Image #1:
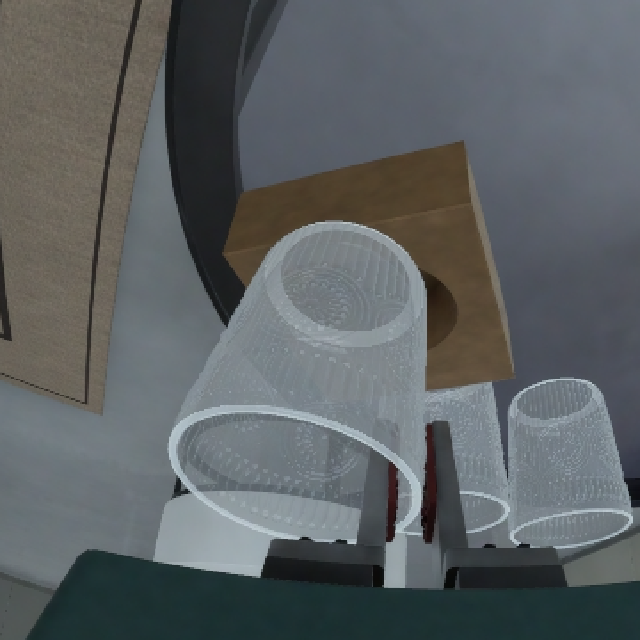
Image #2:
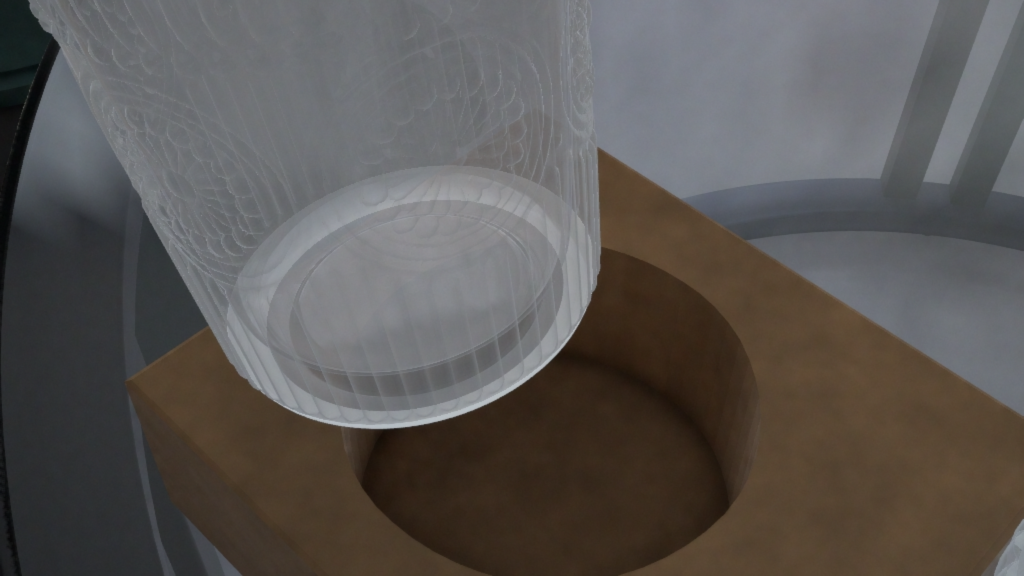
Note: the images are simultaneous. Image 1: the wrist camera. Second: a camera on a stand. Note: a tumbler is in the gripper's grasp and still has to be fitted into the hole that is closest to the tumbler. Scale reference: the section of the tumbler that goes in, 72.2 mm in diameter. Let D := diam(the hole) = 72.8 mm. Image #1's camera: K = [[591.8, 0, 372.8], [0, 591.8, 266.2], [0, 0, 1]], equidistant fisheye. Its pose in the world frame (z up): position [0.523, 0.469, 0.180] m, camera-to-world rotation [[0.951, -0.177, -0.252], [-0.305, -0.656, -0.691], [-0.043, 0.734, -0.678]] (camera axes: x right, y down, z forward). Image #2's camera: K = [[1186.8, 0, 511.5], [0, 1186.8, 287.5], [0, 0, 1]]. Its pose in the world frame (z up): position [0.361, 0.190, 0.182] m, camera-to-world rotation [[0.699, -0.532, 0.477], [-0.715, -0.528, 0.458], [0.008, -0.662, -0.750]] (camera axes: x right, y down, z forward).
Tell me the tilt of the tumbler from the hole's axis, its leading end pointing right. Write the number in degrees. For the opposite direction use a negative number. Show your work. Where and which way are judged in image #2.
Leading end at (413, 296)
50 mm back along its center line: (348, 59)
If it were straight, that would be at (395, 74)
The difference has a component of 49.7 px left
At about 6.71 px/mm, that's 49.7 / 6.71 = 7.4 mm
Its rear end leans asin(7.4 / 50) = 9° that way, so its leading end points right
So: 9
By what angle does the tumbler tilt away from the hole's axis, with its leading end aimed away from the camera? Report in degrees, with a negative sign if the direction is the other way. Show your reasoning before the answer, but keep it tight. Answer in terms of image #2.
Leading end at (413, 296)
50 mm back along its center line: (348, 59)
If it were straight, that would be at (395, 74)
The difference has a component of 20.4 px farther from the camera
At about 4.2 px/mm, that's 20.4 / 4.2 = 4.9 mm
Its rear end leans asin(4.9 / 50) = 6° that way, so its leading end points closer to the camera
So: -6
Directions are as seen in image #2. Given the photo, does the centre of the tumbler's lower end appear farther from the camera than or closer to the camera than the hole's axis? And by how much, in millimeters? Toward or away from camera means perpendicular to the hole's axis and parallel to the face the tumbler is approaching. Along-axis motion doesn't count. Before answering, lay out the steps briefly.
Image #2: leading end at (413, 296), hole at (549, 391)
Image #1: leading end at (344, 284), hole at (376, 315)
Let g be the gap along the axis, d the offset away from image #2's camera, and s the offset to the right in image #2
s ≈ -23.7 mm
In image #2 it looks 15.6 mm out along the axis: 0.59 g + 0.8 d + 0.08 s = 15.6
In image #1 it looks -12.3 mm out along the axis: 0.79 g - 0.56 d + 0.26 s = -12.3
Solving: g = 5.1 mm, d = 18.1 mm
So: farther, 18.1 mm
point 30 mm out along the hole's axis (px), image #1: (374, 371)
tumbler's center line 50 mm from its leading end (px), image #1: (320, 374)
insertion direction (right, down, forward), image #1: [0.04, -0.73, 0.68]
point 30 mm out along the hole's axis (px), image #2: (556, 275)
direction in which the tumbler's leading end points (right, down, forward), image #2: [0.14, 0.72, 0.68]
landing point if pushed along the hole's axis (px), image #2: (415, 314)
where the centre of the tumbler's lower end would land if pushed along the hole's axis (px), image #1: (345, 275)
